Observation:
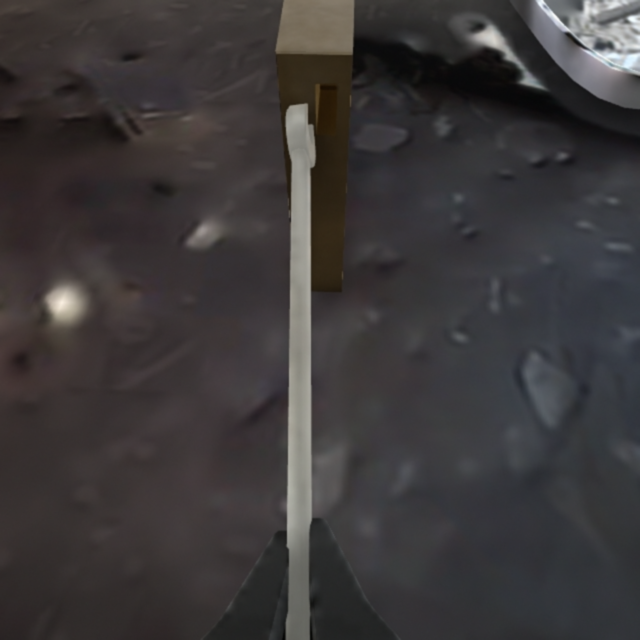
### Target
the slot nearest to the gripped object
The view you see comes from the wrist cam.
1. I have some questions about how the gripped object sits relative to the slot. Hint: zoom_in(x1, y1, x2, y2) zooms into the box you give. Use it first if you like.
zoom_in(170, 0, 510, 340)
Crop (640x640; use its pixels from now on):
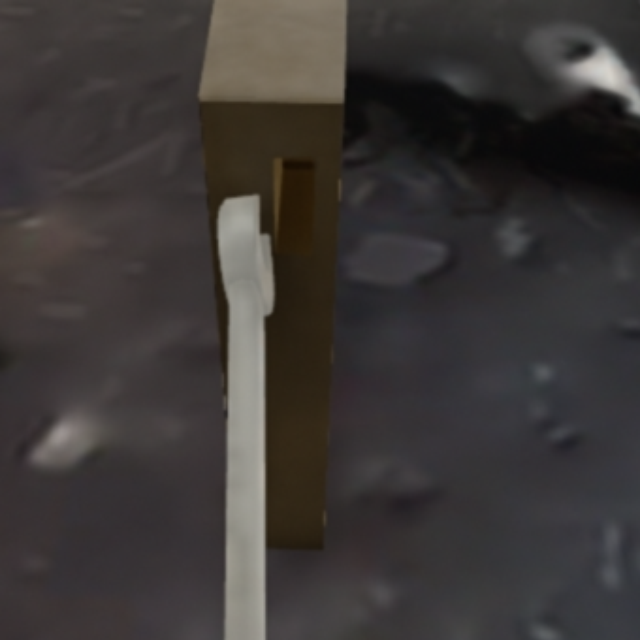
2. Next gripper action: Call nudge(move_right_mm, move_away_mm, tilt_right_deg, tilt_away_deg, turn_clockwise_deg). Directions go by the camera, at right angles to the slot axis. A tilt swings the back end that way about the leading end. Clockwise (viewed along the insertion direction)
nudge(6.5, 0.2, -4, -10, 9)
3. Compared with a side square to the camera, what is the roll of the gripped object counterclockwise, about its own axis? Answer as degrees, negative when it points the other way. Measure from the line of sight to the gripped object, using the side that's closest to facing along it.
12
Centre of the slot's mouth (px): (294, 208)
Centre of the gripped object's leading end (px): (247, 216)
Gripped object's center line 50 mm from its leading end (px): (245, 535)
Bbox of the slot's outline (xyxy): [273, 157, 314, 255]
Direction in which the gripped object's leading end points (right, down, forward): [-0.01, -0.93, 0.37]
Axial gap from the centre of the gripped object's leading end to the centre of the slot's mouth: 3.1 mm
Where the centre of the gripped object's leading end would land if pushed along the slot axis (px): (248, 203)
